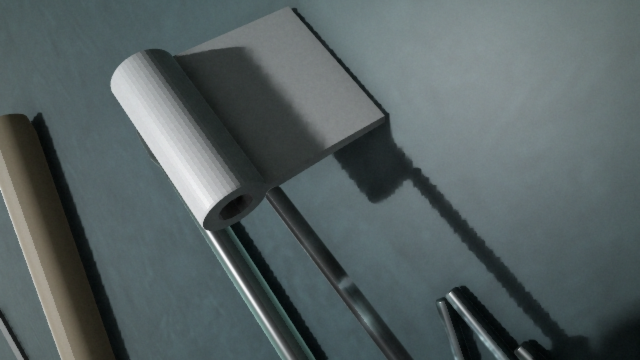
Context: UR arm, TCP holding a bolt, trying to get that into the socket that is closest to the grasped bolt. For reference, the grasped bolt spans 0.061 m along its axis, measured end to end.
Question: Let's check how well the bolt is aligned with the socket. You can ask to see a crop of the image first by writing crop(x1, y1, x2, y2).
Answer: crop(130, 60, 330, 260)
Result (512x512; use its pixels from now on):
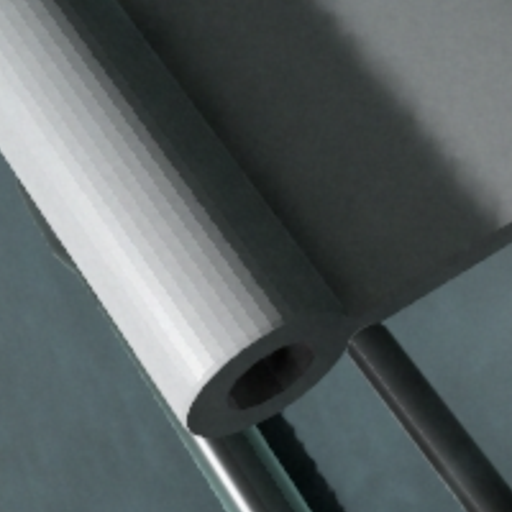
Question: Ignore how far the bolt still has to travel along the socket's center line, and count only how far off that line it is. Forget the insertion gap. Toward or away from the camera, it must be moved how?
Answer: Away from the camera
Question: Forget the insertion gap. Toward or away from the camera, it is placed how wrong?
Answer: Too much toward the camera
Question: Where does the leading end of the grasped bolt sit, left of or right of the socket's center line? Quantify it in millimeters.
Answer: 9 mm right
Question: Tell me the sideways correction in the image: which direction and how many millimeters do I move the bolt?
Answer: Left, 9 mm
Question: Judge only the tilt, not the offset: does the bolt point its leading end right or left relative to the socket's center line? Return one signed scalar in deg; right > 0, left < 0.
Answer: -1
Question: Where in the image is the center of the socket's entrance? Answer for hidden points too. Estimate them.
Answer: (271, 376)
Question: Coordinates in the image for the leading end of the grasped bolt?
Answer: (363, 335)
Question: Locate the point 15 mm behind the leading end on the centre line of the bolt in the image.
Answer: (460, 463)
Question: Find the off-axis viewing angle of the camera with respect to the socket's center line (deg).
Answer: 68
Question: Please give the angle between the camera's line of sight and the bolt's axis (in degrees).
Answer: 69
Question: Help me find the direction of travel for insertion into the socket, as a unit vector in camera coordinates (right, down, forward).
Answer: [-0.58, -0.74, 0.33]
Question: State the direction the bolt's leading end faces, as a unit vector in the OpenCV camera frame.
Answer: [-0.59, -0.73, 0.33]
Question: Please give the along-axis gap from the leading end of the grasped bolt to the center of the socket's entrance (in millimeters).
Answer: 3
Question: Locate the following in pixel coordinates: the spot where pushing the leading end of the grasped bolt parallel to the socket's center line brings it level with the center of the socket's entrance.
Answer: (343, 308)
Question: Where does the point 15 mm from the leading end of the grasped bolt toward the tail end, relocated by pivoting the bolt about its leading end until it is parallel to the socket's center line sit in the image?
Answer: (458, 464)
